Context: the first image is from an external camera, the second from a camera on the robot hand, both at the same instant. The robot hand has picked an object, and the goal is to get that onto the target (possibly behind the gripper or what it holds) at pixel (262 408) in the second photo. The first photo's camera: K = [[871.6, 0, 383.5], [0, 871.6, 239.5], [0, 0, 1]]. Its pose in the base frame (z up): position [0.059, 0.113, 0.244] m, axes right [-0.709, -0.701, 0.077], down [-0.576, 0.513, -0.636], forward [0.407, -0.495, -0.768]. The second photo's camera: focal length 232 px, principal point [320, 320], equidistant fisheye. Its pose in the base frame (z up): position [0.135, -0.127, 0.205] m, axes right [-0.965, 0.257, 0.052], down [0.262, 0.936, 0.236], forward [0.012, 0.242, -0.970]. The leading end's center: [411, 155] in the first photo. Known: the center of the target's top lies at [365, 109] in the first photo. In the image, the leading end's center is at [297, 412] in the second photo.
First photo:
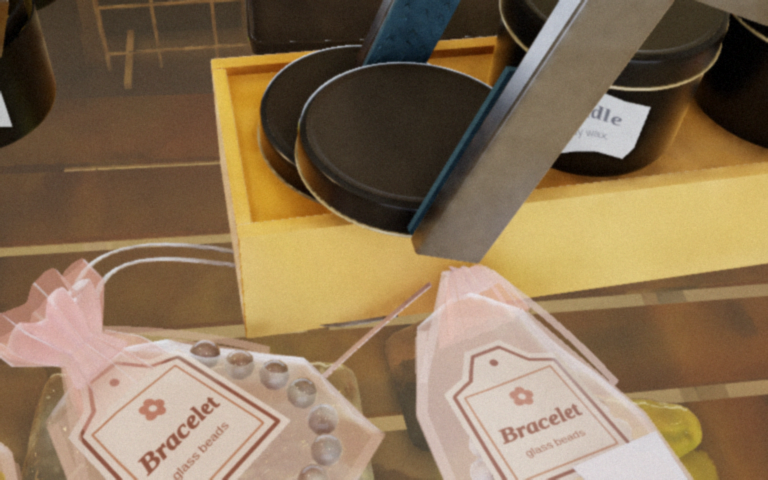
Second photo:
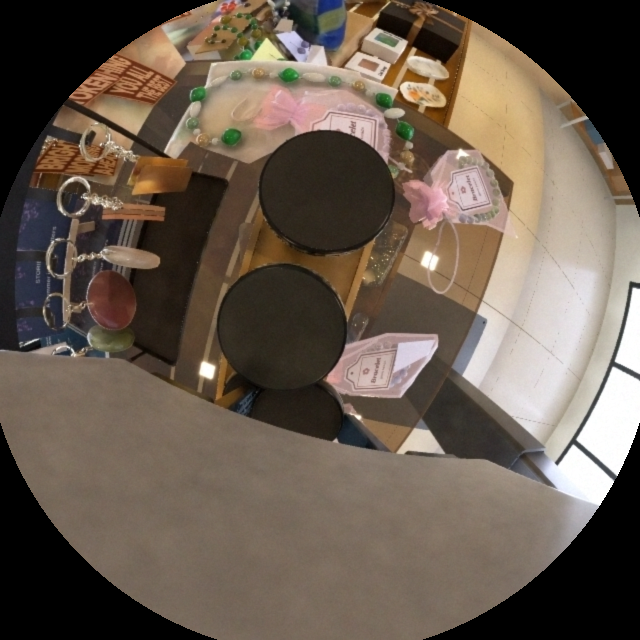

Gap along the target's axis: 4.1 mm
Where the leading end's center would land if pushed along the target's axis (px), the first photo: [410, 165]
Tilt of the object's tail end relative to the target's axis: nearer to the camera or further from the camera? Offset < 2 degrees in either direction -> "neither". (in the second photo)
neither
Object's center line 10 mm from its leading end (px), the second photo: [296, 420]
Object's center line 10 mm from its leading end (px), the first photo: [415, 128]
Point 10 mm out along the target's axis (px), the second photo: [260, 416]
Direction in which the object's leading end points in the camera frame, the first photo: [-0.07, 0.69, 0.72]
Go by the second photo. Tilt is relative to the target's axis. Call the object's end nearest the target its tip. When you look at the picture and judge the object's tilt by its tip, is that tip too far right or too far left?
The tip is too far right.
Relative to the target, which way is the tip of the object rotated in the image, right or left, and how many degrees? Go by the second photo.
Right, 4 degrees
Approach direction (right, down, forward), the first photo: [-0.08, 0.64, 0.77]
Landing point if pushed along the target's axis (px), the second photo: [297, 409]
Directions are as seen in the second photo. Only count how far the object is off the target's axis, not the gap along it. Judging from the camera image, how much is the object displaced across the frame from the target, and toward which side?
26.2 mm toward the right
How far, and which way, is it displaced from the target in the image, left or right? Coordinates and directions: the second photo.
26.2 mm right
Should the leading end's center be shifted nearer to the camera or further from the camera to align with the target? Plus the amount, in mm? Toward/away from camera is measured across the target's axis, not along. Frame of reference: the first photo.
Further, 22.1 mm
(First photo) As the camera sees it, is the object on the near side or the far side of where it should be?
the near side
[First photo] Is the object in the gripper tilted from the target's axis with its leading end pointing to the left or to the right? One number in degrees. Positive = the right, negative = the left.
0
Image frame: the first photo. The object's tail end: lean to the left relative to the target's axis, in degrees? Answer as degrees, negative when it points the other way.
0
